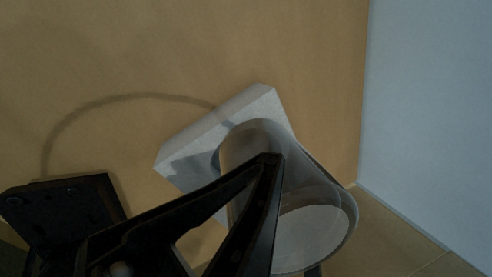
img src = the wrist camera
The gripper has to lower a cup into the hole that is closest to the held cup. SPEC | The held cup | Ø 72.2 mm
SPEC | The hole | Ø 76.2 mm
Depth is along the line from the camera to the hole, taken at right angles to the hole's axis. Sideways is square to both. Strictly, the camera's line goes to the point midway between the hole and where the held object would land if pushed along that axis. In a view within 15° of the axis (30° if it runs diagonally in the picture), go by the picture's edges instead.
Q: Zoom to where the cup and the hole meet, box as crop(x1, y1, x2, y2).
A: crop(140, 17, 400, 277)
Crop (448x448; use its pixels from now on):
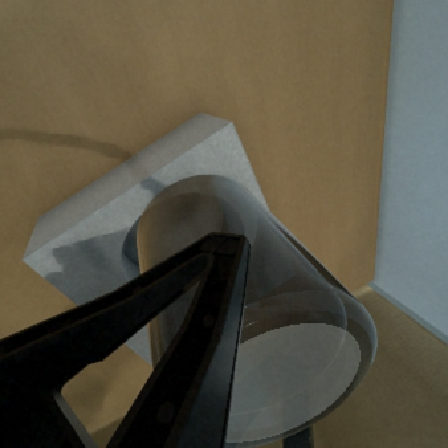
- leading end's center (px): (201,235)
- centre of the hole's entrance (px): (186,252)
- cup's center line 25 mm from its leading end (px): (214,262)
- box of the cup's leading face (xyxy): [136, 174, 261, 285]
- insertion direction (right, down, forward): [-0.29, -0.41, 0.86]
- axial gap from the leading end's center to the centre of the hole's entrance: 0.43 cm
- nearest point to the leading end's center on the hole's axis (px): (189,256)
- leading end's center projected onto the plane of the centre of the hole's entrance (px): (198,232)
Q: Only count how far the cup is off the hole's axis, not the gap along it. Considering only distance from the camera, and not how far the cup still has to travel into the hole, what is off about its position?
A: It is too close to the camera
